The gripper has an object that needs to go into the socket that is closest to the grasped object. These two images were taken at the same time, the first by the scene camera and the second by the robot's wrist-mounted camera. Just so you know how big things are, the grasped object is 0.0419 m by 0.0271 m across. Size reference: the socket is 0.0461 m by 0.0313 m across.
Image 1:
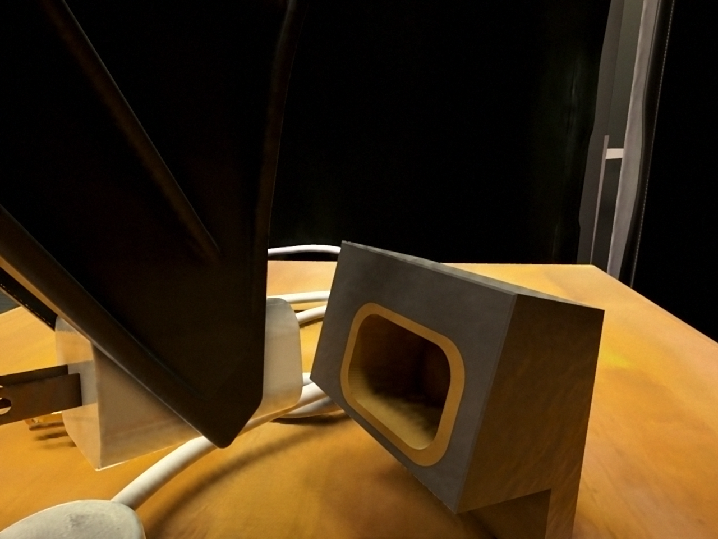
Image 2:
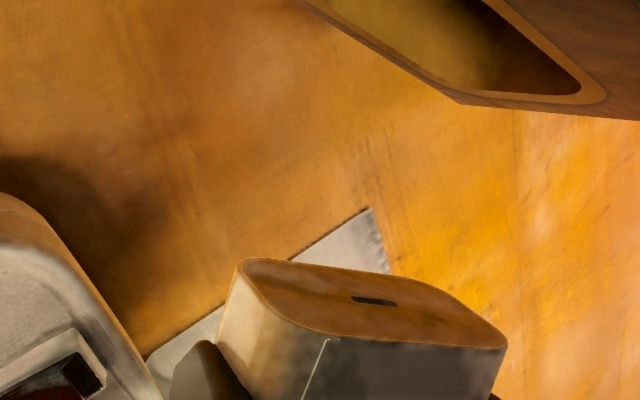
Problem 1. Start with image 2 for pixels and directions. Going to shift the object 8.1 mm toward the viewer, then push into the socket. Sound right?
No. That move goes the wrong way. Tilt the object's back end 14° toward the viewer, pivoting on its leading end. Turn it 14° clockwise, as seen from its back end. Shift the object 8.1 mm away from the viewer. Then slide it straight in.

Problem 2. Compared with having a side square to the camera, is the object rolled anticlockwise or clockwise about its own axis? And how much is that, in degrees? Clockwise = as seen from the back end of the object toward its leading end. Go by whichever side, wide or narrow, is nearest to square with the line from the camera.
clockwise, 36°
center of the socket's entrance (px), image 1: (392, 375)
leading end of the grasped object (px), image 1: (256, 346)
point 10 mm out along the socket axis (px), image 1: (367, 374)
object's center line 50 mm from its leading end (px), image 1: (21, 394)
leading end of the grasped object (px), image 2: (374, 301)
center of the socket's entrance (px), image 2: (454, 45)
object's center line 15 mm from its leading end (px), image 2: (345, 387)
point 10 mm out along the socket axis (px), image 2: (437, 101)
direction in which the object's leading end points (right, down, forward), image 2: [0.29, -0.94, -0.20]
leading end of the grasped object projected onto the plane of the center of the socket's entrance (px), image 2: (458, 29)
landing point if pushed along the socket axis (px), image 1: (384, 352)
